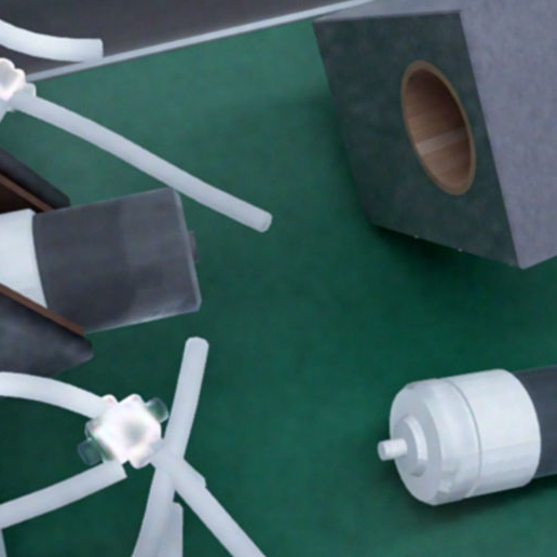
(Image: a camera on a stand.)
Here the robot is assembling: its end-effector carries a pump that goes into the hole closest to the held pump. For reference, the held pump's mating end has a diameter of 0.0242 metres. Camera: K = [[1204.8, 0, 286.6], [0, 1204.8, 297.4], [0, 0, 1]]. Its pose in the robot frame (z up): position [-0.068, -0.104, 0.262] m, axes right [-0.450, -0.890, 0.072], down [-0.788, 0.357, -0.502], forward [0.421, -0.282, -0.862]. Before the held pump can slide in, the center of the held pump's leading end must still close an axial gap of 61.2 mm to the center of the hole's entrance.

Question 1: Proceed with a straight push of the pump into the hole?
Not yet. Swing the pump's back end 9.1 degrees down in the image and 13.2 degrees towards the camera, pivoting on its leading end. Move the pump 5 mm up in the image and 10 mm away from the camera. Then push it straight in.
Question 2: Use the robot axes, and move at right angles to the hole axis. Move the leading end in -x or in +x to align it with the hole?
+x
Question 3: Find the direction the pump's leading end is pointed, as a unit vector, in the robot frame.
[-0.25, -0.96, 0.11]
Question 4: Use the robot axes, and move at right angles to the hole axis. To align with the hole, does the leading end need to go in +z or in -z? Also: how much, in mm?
-z, 6 mm
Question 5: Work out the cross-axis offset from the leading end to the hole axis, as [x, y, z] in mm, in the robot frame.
[9.7, 0.0, -6.1]
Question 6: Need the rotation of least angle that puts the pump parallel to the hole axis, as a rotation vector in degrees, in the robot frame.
[7, 0, 15]
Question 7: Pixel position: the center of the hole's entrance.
[436, 128]
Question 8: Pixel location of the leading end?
[196, 246]
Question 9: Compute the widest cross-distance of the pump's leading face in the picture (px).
114 px
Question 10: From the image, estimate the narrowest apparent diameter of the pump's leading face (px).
1 px
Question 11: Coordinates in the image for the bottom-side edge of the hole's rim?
[457, 186]
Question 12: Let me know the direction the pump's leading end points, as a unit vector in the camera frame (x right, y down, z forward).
[0.98, -0.20, 0.07]
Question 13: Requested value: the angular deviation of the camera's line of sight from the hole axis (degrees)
64.2 degrees
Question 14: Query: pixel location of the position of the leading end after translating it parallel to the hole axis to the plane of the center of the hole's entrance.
[465, 144]
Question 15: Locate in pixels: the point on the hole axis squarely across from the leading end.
[176, 225]
